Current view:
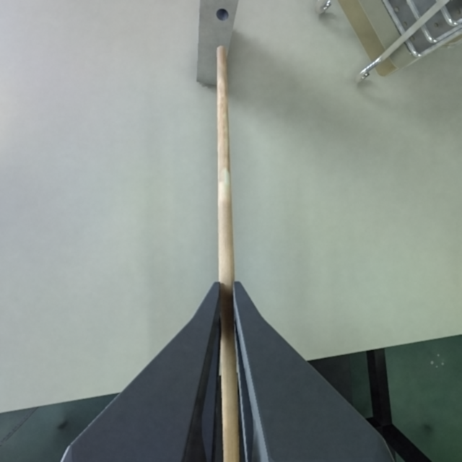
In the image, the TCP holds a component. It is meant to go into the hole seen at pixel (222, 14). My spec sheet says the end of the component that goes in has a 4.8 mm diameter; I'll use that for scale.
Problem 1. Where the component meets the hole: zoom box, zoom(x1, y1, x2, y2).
zoom(170, 0, 300, 130)
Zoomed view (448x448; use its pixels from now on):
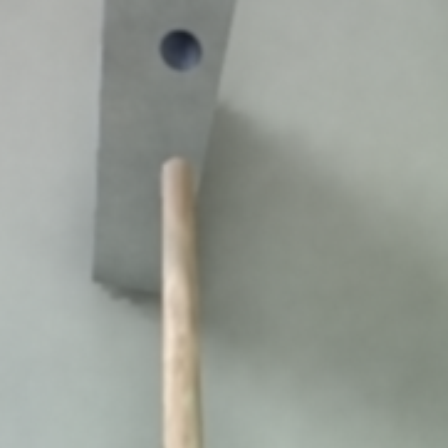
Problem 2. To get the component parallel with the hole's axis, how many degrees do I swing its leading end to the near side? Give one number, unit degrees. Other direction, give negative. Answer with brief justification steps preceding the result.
If it were straight, the component would be seen about 50° from end-on
It's seen about 51° from end-on
Its tail end leans 51 - 50 = 1° to the far side, so its leading end points to the near side
Answer: -1
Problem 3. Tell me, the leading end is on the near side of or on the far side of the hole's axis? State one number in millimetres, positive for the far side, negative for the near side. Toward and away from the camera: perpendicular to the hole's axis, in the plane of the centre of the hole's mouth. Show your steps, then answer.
Leading end at (177, 168), hole at (180, 50)
Gap along the axis ≈ 8.2 mm
Pushed straight in, it lands at (179, 112)
Its miss has a component of 61.2 px to the far side
Scale that way ≈ 6.88 px/mm
Offset = 61.2 / 6.88 = 8.9 mm
Answer: 8.9
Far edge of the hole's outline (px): (179, 71)
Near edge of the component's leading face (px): (178, 156)
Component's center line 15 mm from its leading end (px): (180, 274)
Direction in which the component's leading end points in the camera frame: [-0.03, -1.00, 0.00]
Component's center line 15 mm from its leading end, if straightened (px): (173, 272)
